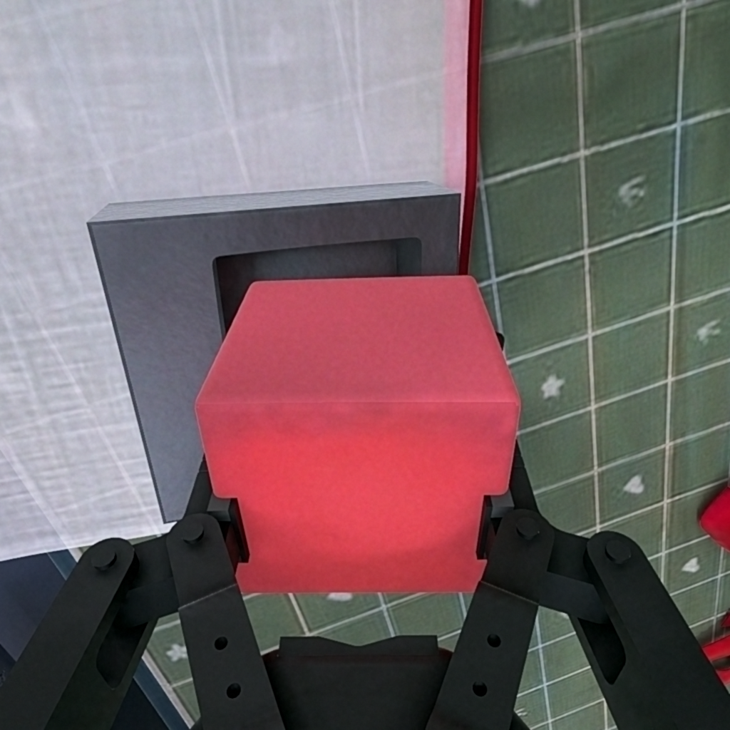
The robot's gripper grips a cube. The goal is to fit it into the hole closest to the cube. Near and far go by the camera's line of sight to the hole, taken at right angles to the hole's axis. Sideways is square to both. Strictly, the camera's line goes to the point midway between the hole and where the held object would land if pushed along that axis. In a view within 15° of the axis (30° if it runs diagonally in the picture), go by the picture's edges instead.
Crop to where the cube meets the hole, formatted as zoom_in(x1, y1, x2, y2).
zoom_in(120, 90, 570, 540)
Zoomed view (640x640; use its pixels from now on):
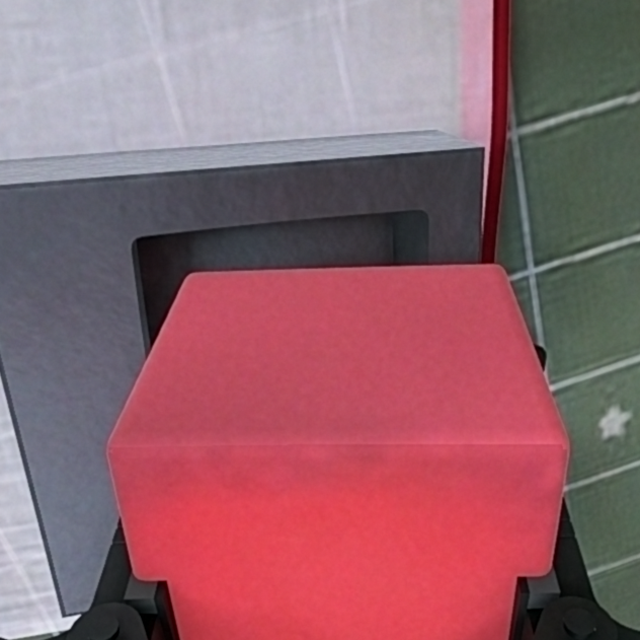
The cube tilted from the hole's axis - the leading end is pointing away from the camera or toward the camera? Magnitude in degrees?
toward, 3°
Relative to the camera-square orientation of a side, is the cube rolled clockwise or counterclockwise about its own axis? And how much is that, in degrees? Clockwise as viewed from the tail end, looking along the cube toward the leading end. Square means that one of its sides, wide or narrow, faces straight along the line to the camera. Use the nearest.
counterclockwise, 2°
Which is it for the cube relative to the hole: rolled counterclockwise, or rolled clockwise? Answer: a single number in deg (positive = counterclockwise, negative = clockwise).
0
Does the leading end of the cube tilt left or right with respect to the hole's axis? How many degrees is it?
right, 16°
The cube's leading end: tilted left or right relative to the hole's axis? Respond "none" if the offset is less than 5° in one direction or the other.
right
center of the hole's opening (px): [293, 358]
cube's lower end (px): [344, 393]
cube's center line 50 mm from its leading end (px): [342, 537]
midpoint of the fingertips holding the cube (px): [343, 494]
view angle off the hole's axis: 24°
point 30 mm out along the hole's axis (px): [313, 405]
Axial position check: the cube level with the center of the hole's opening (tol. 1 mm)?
no
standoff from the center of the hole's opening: 25.8 mm
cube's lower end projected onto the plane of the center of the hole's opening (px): [323, 354]
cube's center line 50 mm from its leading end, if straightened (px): [403, 501]
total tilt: 16°
